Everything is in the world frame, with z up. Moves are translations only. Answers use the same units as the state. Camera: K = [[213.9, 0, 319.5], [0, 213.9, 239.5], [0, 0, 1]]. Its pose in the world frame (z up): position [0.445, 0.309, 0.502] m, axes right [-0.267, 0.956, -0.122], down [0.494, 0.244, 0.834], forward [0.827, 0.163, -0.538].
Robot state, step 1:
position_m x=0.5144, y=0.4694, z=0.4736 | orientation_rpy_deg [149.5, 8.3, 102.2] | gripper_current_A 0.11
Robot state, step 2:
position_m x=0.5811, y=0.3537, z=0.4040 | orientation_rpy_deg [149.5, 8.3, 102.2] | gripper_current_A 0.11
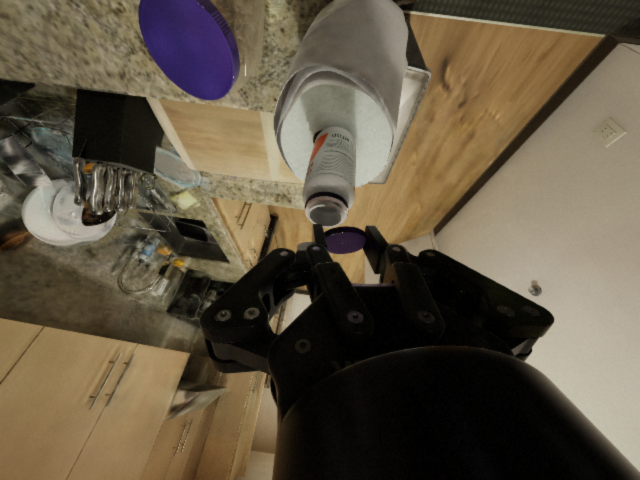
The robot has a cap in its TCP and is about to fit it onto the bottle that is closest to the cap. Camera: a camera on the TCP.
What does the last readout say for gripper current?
0.11 A
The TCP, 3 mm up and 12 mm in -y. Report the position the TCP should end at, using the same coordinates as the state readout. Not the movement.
x=0.5811, y=0.3417, z=0.4070
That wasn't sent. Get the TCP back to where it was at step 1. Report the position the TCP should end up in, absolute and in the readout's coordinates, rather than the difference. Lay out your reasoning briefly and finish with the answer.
Now at x=0.5811, y=0.3537, z=0.4040
Move by x=-0.0667, y=0.1157, z=0.0696
x: 0.5811 - 0.0667 = 0.5144
y: 0.3537 + 0.1157 = 0.4694
z: 0.4040 + 0.0696 = 0.4736
So: x=0.5144, y=0.4694, z=0.4736
